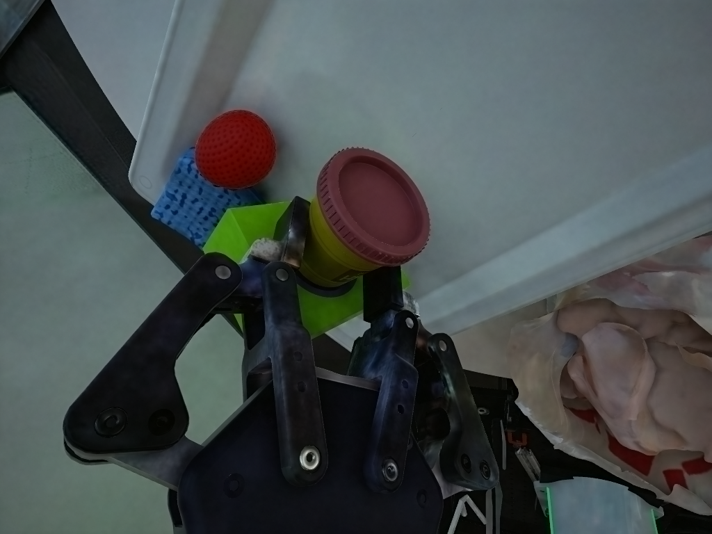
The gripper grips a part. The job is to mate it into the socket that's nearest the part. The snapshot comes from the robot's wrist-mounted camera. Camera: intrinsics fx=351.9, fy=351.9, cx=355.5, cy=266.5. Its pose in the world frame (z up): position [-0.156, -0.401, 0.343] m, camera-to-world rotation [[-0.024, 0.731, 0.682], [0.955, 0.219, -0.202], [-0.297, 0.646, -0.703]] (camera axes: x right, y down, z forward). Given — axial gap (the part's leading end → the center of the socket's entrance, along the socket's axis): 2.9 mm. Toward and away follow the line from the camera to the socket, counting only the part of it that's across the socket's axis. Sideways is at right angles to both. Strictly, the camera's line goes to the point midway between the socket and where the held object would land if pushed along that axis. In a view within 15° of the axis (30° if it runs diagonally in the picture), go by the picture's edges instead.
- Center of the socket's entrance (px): (319, 252)
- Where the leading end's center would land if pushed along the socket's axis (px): (320, 256)

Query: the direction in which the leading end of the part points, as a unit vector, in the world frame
[0.81, -0.58, -0.10]
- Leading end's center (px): (323, 253)
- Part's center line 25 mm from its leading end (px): (349, 230)

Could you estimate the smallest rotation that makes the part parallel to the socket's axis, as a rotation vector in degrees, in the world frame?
[-3, -5, -2]

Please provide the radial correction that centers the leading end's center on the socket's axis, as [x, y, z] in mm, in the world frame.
[-0.8, -1.1, -1.8]
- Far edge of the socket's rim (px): (339, 234)

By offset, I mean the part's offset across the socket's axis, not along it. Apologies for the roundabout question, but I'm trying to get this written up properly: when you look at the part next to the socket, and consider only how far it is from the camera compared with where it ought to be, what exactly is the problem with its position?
It's too close to the camera

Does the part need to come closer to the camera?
No.
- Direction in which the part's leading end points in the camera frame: [-0.54, 0.40, 0.74]

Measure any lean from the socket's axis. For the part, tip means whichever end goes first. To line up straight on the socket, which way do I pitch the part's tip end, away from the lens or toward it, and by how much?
Toward the lens, 6°

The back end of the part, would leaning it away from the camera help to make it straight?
Yes
